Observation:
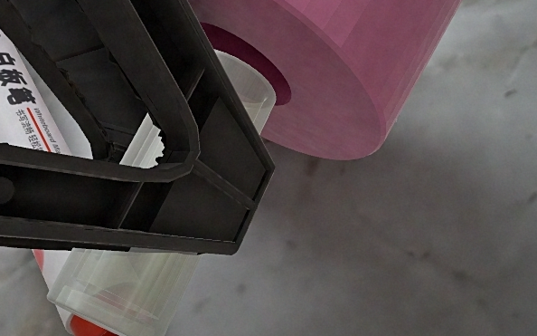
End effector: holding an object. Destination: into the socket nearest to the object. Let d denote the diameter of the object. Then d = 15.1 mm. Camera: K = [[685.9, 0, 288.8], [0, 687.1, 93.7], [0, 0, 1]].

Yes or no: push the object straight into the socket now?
No. Tilt the object's rear end 6.5° left and 3.5° to the far side, pivoting on its leading end. Then push it straight in.

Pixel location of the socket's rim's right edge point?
(288, 102)

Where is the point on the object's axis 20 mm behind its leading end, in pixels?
(162, 203)

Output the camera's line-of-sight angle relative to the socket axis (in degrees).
68.7

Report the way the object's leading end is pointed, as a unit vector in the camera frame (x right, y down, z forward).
[0.39, -0.82, 0.41]

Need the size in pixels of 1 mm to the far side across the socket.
2.5

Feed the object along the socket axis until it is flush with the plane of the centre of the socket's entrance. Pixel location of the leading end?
(236, 65)

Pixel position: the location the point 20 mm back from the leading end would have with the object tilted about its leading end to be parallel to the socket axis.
(146, 196)

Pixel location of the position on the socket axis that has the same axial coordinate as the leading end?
(226, 78)

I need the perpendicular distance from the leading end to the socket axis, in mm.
0.4
